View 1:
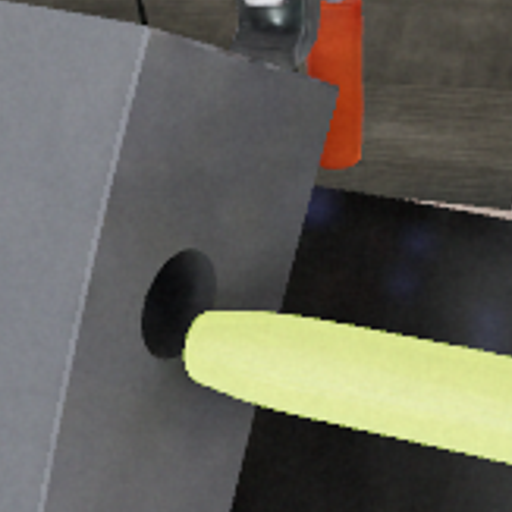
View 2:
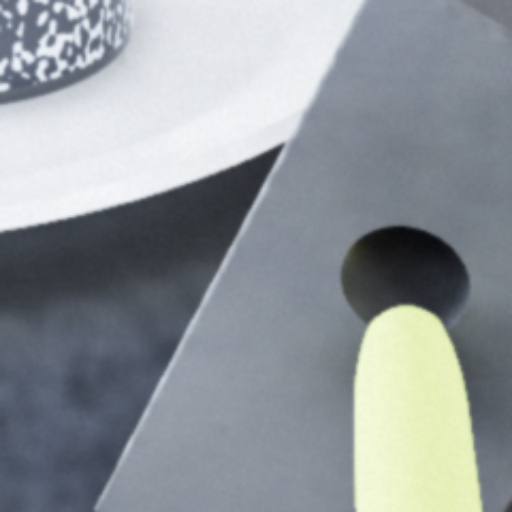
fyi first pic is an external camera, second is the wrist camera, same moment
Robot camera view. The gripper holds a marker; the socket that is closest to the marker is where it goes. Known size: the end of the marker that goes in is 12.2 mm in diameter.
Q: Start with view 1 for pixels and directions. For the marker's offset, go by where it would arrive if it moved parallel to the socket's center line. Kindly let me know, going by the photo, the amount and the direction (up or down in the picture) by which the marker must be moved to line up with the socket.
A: Up, 3.9 mm
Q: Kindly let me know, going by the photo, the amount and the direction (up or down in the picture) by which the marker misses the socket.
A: Down, 3.9 mm
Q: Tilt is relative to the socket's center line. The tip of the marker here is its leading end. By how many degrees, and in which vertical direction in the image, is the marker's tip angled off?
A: 9° down
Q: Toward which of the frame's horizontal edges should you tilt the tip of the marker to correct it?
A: Toward the top edge
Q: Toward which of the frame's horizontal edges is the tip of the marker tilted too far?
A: Toward the bottom edge
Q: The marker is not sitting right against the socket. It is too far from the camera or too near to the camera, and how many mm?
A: Too far from the camera, by 3.8 mm.
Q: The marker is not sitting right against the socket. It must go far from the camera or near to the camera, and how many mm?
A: Near to the camera, by 3.8 mm.
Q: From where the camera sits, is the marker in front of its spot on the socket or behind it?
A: behind
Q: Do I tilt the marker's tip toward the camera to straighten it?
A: No.
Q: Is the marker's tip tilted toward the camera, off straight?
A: Yes.
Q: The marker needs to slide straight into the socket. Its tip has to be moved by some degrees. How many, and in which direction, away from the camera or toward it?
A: 9 degrees, away from the camera.
